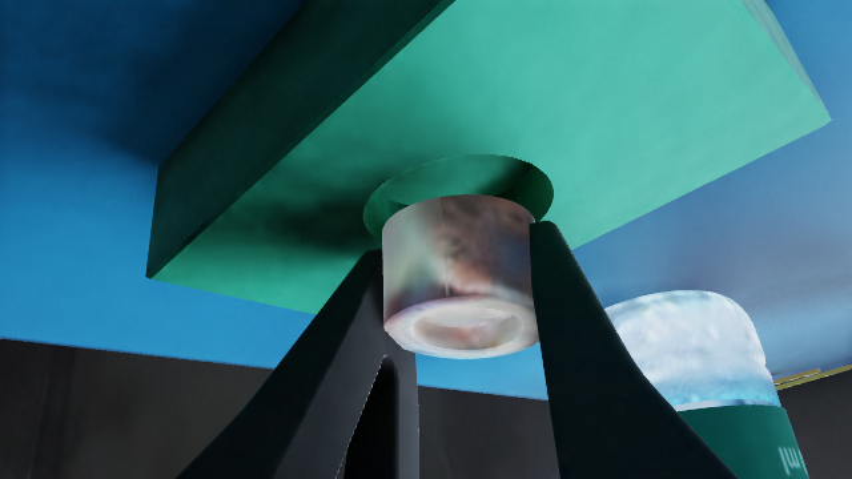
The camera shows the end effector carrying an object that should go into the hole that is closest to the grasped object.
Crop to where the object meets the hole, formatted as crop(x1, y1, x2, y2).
crop(250, 0, 650, 400)
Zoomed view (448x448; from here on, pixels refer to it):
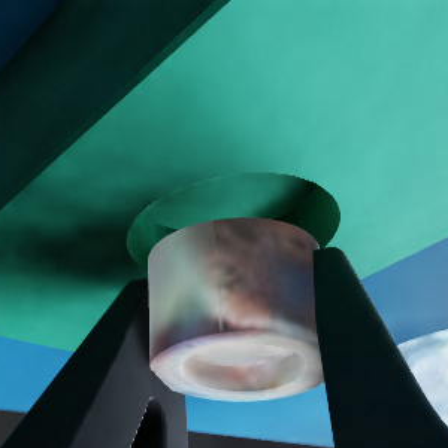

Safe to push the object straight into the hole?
No. Swing the object's tail end 5 degrees right, pivoting on its leading end. Then slide it straight in.

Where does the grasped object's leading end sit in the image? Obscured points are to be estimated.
(233, 261)

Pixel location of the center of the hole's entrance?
(233, 236)

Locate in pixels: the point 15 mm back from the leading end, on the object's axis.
(241, 372)

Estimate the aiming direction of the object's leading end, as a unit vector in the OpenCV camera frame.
[-0.03, -0.89, 0.46]

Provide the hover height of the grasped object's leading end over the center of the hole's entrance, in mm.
3.1 mm

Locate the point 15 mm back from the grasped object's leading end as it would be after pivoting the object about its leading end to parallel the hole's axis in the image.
(251, 371)

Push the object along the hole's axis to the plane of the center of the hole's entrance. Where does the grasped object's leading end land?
(230, 240)
